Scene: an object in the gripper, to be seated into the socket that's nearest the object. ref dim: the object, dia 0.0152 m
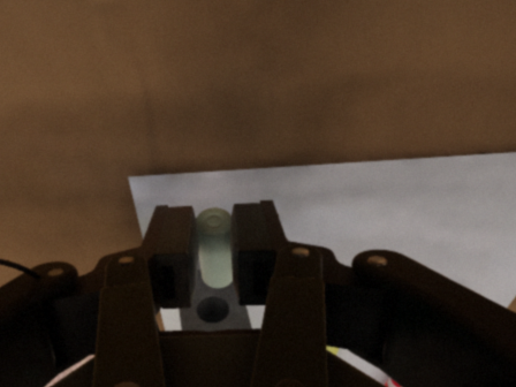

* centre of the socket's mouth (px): (212, 309)
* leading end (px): (218, 274)
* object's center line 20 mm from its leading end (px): (216, 249)
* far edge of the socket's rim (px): (212, 296)
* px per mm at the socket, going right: 2.0
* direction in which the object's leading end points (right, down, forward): [0.10, 0.55, 0.83]
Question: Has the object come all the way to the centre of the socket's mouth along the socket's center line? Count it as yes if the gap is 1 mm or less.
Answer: no
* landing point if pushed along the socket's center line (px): (220, 308)
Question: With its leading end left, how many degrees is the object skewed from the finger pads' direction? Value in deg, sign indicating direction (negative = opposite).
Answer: -0.8
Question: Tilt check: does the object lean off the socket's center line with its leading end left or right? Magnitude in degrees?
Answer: 0.7° right
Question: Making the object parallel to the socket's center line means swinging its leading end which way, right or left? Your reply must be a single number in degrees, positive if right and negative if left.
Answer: -0.7
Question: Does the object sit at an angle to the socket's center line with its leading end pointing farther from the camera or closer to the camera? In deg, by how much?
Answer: 7.9° farther
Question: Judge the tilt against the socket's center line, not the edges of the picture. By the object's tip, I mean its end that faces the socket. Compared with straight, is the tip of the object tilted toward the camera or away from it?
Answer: The tip is tilted 7.9° away from the camera.
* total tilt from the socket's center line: 8.0°
